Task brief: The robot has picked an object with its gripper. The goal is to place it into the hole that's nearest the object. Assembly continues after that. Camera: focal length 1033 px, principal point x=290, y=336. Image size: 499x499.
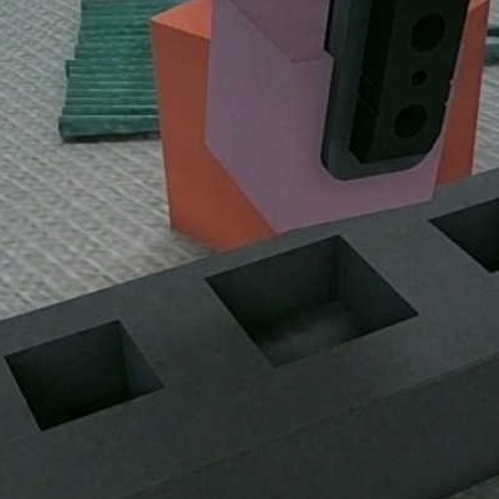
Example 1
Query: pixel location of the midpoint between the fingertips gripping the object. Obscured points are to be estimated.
x=330, y=89

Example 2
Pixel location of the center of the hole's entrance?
x=309, y=295

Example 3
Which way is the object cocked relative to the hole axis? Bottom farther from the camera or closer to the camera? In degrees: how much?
1° farther

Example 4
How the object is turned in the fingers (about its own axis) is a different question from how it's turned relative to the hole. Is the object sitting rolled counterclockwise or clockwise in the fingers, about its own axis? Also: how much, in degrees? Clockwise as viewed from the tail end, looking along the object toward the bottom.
1° counterclockwise

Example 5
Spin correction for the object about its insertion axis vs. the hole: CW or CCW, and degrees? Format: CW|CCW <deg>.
CCW 2

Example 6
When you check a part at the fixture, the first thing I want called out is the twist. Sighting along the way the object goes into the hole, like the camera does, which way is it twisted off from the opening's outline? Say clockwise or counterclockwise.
clockwise

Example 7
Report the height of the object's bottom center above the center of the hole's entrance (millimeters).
35

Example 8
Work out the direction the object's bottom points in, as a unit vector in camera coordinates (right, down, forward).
[-0.10, 0.76, 0.64]

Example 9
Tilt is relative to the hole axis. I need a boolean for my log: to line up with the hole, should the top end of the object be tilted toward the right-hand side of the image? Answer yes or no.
no

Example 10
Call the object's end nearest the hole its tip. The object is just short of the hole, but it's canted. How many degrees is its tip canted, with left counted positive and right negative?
+6°

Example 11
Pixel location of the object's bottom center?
x=316, y=171

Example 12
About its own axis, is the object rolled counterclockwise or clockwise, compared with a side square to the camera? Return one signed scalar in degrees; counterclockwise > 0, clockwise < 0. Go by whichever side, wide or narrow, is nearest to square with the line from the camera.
31

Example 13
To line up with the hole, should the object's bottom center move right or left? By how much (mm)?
2 mm left

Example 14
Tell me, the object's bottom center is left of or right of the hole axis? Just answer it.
Right

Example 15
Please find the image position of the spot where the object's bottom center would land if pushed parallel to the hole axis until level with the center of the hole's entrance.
x=315, y=306

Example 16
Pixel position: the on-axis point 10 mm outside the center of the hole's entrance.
x=309, y=259

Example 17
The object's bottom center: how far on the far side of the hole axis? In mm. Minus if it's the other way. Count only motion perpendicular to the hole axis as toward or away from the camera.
-4

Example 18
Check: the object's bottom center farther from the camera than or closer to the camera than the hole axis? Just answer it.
Closer
